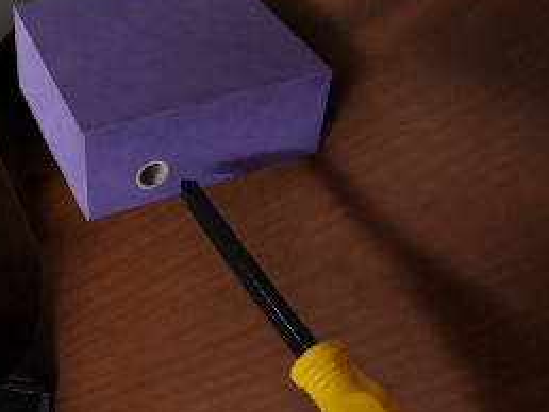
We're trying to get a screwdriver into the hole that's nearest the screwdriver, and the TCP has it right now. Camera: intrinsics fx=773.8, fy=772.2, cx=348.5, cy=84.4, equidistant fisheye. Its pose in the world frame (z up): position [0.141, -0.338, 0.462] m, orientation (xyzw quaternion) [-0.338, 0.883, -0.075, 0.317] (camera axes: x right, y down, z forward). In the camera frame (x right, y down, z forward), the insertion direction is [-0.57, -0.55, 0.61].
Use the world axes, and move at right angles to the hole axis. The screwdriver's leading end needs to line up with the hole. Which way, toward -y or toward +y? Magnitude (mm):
2.7 mm +y
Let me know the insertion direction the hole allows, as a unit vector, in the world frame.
[1.00, 0.00, 0.00]
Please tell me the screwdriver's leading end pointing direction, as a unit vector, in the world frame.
[1.00, -0.01, 0.04]
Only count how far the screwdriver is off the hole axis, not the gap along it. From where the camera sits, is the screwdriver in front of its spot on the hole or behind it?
behind
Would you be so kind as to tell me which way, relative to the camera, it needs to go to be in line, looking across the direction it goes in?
Toward the camera
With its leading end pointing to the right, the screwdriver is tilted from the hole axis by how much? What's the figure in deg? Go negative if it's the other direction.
-1
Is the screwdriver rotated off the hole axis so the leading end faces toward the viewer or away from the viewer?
Toward
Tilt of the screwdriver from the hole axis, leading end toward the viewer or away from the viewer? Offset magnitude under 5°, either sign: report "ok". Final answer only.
ok
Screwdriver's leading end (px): [182, 181]
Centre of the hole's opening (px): [152, 174]
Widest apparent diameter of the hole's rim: 29 px
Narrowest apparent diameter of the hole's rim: 19 px
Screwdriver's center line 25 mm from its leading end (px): [246, 268]
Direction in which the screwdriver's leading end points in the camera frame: [-0.59, -0.57, 0.58]
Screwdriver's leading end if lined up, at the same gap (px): [160, 186]
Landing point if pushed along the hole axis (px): [175, 170]
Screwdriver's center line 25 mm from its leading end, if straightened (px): [243, 267]
